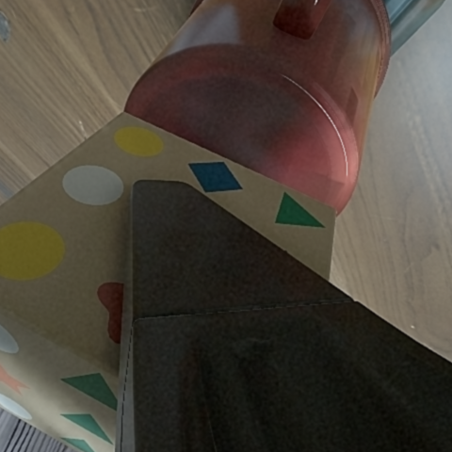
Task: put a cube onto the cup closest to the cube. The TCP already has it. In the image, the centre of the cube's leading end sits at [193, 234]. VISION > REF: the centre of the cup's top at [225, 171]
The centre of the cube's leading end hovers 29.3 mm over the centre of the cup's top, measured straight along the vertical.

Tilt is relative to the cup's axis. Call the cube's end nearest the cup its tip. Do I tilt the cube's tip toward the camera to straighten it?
Yes.

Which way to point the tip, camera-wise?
Toward the camera.

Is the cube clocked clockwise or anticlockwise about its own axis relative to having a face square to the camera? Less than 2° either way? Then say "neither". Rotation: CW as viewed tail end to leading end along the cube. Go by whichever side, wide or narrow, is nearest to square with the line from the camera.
anticlockwise

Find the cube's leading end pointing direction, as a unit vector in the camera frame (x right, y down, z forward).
[0.38, -0.61, 0.69]

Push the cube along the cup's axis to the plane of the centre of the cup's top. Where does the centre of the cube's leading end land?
[224, 171]

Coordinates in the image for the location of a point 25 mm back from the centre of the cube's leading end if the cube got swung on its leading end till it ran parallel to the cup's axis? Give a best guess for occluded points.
[159, 306]
